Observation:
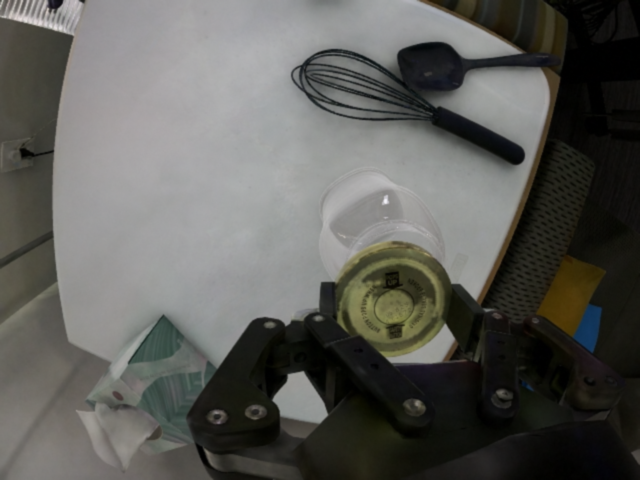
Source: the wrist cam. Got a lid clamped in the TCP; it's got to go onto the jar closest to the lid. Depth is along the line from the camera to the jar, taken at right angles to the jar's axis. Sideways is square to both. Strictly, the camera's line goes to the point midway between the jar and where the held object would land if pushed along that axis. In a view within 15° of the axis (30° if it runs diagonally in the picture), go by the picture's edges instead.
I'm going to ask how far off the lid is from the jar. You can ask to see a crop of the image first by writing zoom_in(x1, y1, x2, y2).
zoom_in(290, 190, 500, 400)
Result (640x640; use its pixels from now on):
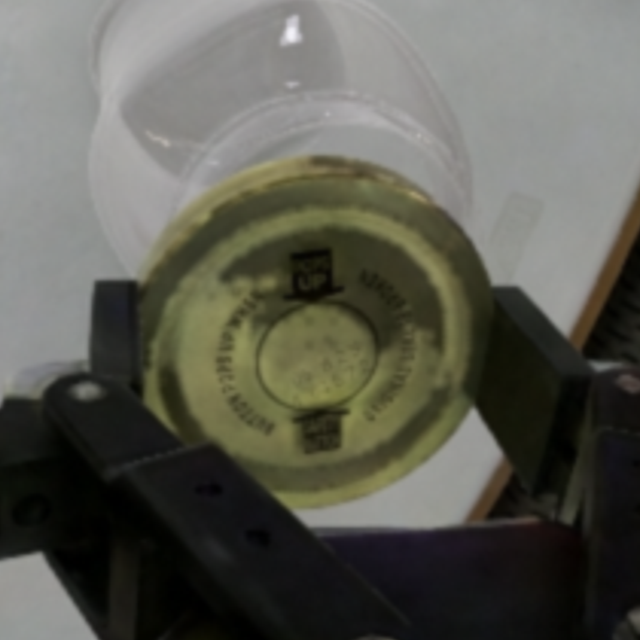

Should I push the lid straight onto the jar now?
Not yet. Swing the lid's back end 3.9 deg away from the viewer, pivoting on its leading end. Move the lid 9.2 mm to the right and 5.1 mm toward the viewer. Then guide it straight on.

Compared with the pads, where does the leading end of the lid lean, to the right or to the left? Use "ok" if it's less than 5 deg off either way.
ok

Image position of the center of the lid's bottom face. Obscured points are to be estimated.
(305, 330)

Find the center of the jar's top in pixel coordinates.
(334, 271)

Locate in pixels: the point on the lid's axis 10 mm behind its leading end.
(316, 356)

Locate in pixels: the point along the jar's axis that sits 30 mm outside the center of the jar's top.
(377, 356)

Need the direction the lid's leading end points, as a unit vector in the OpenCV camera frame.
[0.03, -0.27, 0.96]

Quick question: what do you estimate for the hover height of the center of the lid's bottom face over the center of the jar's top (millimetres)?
6.3

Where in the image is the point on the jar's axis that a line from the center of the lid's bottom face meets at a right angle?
(342, 287)

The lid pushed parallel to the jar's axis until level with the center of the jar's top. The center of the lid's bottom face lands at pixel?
(299, 313)

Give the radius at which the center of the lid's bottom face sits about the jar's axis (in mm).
10.5
